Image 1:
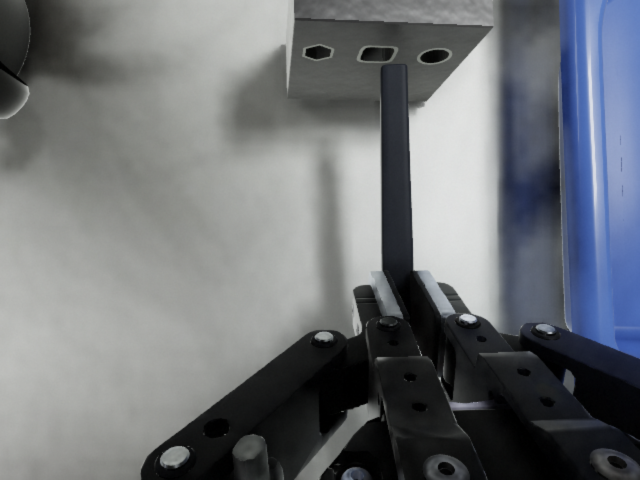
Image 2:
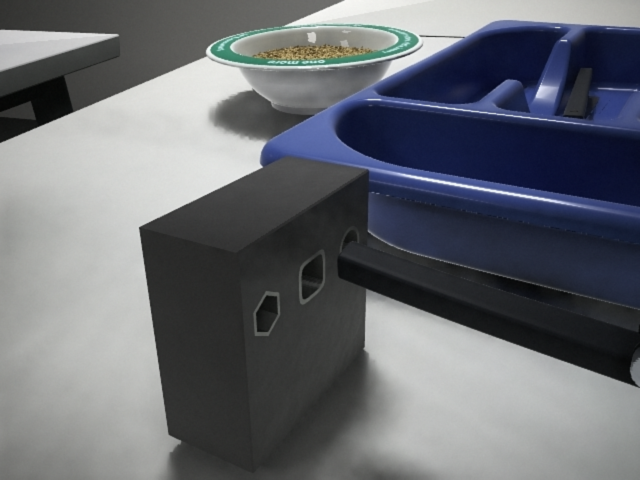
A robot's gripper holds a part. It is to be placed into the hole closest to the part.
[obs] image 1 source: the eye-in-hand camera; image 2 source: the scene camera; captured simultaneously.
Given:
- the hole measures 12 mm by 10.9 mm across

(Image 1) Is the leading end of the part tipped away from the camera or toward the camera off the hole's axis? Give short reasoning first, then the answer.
If it were straight, the part would be seen about 65° from end-on
It's seen about 70° from end-on
Its rear end leans 70 - 65 = 5° away from the camera, so its leading end points toward the camera
Final answer: toward
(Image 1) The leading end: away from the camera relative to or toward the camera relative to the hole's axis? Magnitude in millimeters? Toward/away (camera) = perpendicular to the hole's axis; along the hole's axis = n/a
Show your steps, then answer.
Image 1: leading end at (393, 67), hole at (377, 54)
Image 2: leading end at (343, 259), hole at (312, 276)
Let g be the gap along the axis, d the offset away from image 1's camera, and s the offset to the right in image 1
s ≈ 5.9 mm
In image 1 it looks 5.0 mm out along the axis: 0.9 g + 0.44 d - 0.01 s = 5.0
In image 2 it looks -7.1 mm across the axis (down is positive): 0.68 d - 0.74 s = -7.1
Solving: g = 7.6 mm, d = -4.0 mm
Final answer: toward, 4.0 mm
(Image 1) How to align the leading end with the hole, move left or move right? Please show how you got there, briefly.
Leading end at (393, 67), hole at (377, 54)
Gap along the axis ≈ 7.6 mm
Pushed straight in, it lands at (392, 47)
Its miss has a component of 15.8 px right
Scale that way ≈ 2.68 px/mm
Offset = 15.8 / 2.68 = 5.9 mm
Final answer: left
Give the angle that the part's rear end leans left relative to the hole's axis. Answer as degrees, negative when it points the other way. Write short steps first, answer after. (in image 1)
Leading end at (393, 67)
50 mm back along its center line: (396, 202)
If it were straight, that would be at (397, 201)
The difference has a component of 1.6 px left
At about 2.76 px/mm, that's 1.6 / 2.76 = 0.6 mm
Its rear end leans asin(0.6 / 50) = 1° that way, so its leading end points right
Final answer: +1
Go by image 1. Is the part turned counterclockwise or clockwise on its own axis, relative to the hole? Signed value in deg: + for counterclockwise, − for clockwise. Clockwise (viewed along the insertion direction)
+9
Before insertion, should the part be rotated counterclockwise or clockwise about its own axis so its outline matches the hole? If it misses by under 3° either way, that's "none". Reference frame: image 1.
clockwise
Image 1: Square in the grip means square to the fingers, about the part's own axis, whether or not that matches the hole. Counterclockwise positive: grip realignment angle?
-4°
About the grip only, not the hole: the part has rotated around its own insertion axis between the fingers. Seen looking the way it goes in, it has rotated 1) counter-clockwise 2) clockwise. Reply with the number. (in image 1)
1
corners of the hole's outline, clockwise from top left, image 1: (364, 47), (396, 48), (388, 61), (359, 60)
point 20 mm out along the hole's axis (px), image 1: (378, 105)
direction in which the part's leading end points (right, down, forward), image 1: [-0.02, -1.00, -0.01]
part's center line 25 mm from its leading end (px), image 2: (427, 286)
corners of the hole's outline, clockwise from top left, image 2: (301, 268), (322, 251), (323, 284), (302, 303)
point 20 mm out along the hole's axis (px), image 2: (376, 294)
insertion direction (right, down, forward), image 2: [-0.87, -0.20, 0.46]
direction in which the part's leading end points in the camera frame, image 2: [-0.87, -0.27, 0.41]
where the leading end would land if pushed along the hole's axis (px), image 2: (320, 253)
